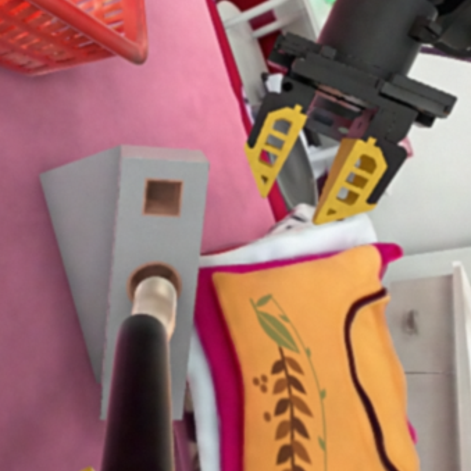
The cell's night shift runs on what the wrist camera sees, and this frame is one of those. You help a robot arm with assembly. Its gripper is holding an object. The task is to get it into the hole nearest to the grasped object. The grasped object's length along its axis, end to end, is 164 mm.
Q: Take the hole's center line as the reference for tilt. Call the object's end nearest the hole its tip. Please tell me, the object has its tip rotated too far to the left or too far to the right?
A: Too far to the right.

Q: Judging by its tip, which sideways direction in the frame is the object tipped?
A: Right

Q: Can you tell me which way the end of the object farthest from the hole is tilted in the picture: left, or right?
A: Left

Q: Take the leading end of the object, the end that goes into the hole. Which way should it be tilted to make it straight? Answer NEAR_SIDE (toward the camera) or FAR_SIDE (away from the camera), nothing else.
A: NEAR_SIDE

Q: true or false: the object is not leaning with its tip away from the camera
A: false

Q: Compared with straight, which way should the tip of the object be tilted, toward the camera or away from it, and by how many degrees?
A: Toward the camera, 3°
